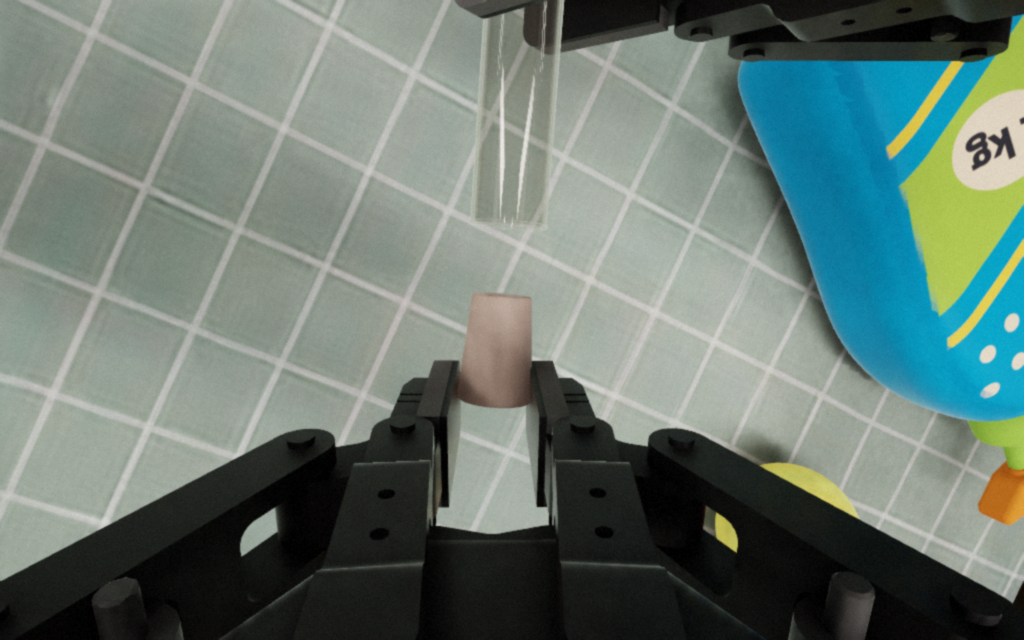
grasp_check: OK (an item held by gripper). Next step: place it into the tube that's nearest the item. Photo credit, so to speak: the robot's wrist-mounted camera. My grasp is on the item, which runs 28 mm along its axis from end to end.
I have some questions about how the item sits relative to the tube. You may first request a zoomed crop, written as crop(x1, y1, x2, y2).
crop(340, 150, 630, 440)
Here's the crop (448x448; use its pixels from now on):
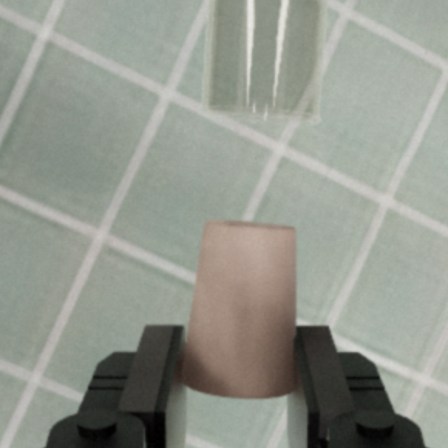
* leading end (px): [250, 223]
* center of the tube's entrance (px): [259, 119]
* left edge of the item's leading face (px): [203, 220]
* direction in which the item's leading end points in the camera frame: [0.08, -0.99, -0.09]
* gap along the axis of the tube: 17.0 mm
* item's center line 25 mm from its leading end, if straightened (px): [240, 370]
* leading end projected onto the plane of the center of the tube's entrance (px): [257, 121]

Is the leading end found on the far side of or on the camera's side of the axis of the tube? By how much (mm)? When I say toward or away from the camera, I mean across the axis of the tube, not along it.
Can't tell exactly from this view: somewhere between 4.0 mm to the camera's side and 15.0 mm to the far side. A closer look or another angle would help.

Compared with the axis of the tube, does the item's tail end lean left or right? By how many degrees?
0°
